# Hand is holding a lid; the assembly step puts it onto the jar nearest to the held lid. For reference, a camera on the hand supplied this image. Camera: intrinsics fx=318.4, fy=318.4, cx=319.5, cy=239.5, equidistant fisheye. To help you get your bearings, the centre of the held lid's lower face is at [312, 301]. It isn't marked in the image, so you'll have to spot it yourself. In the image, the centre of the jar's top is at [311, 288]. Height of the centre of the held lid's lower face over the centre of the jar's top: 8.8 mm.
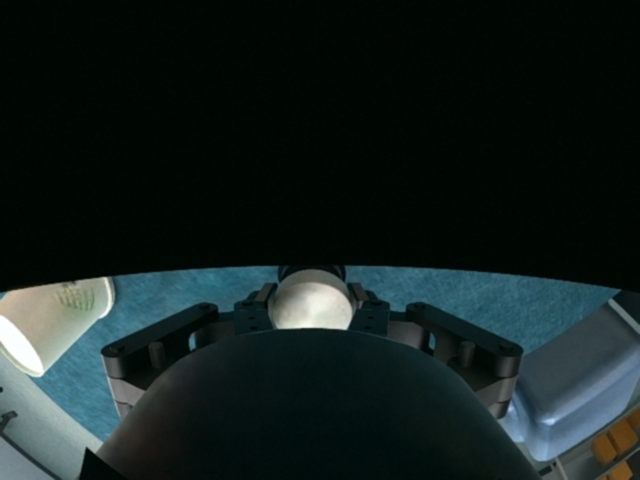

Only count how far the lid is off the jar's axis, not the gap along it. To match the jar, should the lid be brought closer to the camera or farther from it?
Closer
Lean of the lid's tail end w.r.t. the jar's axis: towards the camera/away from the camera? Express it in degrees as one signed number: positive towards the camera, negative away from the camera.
-1
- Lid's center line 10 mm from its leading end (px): [312, 313]
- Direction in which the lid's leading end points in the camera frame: [-0.02, -0.44, 0.90]
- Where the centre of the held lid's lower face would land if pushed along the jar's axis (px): [312, 291]
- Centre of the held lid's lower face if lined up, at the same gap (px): [311, 298]
